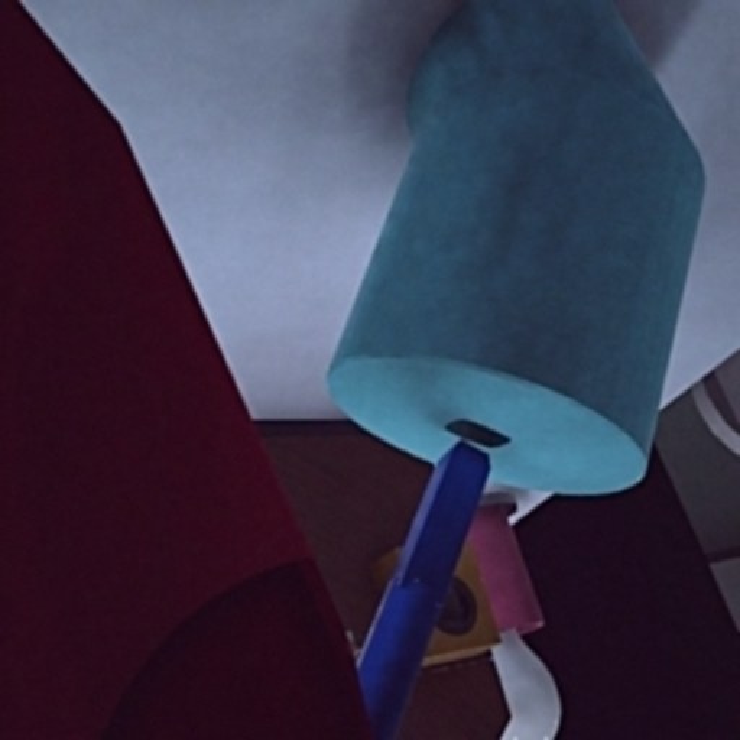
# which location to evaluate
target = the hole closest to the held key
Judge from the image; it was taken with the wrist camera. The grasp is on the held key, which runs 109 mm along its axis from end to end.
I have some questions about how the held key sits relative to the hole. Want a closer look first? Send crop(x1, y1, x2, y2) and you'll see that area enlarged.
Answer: crop(340, 350, 610, 620)
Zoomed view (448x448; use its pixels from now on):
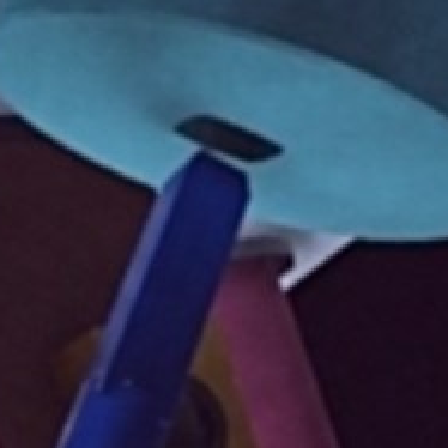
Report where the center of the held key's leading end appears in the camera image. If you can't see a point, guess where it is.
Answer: (214, 168)
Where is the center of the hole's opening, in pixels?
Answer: (227, 139)
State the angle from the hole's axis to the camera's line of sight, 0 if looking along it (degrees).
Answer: 72 degrees
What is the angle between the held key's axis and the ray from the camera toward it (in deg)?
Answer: 62 degrees
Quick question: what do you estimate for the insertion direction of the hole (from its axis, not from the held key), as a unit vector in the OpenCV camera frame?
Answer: [0.32, -0.88, 0.34]
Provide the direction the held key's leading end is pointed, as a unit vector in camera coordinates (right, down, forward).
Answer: [0.37, -0.78, 0.51]
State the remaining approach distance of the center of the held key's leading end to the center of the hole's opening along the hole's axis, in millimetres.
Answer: 3.2 mm
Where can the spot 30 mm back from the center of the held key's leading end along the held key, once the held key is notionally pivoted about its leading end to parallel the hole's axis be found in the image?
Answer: (135, 432)
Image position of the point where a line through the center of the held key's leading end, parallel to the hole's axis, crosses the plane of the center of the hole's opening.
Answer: (221, 142)
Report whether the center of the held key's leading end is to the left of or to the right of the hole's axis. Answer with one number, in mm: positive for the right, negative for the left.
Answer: -0.5
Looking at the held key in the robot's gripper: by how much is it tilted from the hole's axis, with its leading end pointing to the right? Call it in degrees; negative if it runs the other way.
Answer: 3
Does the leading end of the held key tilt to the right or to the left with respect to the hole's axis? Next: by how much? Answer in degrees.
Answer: right, 3 degrees
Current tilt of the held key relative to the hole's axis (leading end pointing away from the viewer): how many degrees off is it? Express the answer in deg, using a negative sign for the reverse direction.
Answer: 11
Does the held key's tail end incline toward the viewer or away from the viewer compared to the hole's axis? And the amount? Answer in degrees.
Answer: toward, 11 degrees
